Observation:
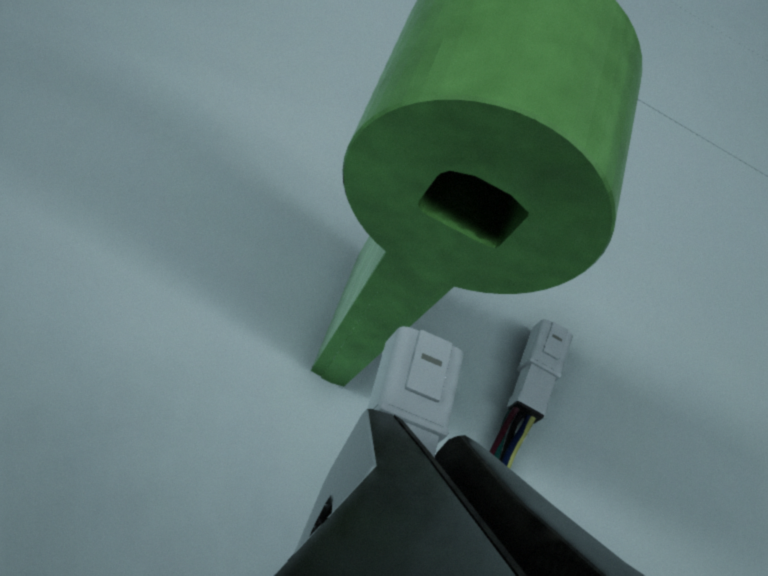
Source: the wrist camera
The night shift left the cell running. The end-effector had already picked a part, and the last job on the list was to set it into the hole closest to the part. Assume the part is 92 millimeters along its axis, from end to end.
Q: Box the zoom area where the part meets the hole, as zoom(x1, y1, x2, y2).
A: zoom(250, 130, 590, 470)
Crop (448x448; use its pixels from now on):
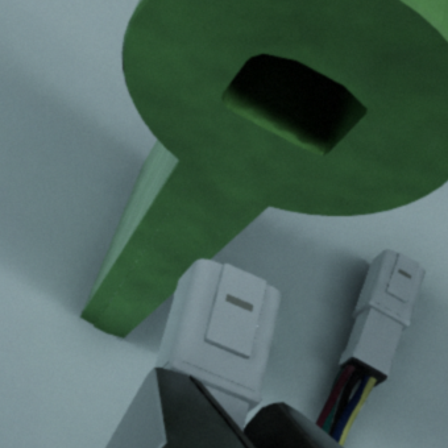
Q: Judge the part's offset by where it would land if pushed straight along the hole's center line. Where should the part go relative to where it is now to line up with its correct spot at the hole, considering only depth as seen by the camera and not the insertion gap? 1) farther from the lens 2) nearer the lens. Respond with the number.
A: 2
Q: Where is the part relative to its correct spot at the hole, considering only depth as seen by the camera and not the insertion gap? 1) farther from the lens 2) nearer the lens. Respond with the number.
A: 1
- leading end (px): (231, 285)
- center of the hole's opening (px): (293, 102)
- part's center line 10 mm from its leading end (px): (209, 360)
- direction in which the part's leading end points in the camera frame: [0.27, -0.77, 0.57]
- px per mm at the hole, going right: 7.9
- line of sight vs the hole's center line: 48.1°
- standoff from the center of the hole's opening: 27.4 mm
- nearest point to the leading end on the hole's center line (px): (237, 277)
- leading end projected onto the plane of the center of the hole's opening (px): (287, 112)
